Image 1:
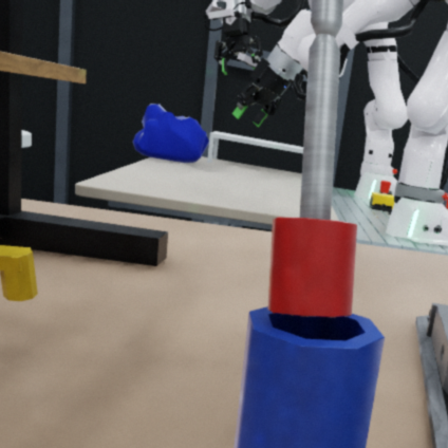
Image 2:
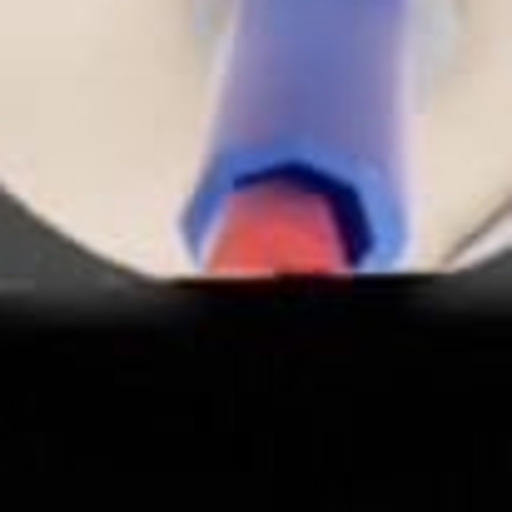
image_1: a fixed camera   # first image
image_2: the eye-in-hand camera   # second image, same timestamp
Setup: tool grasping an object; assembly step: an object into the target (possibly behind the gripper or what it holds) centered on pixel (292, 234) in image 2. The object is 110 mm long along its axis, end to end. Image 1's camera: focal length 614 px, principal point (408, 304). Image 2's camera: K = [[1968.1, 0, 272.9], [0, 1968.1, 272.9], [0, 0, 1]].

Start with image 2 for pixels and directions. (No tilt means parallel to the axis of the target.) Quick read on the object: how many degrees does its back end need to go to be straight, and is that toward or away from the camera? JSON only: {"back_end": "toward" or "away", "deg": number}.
{"back_end": "away", "deg": 13}
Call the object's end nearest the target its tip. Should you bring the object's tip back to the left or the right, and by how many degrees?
The right, 3°
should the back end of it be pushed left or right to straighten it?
left
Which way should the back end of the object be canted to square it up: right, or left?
It should be canted left.
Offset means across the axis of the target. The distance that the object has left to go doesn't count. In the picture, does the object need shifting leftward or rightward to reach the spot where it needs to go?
It needs shifting rightward.
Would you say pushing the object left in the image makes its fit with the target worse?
Yes
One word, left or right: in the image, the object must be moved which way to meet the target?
right
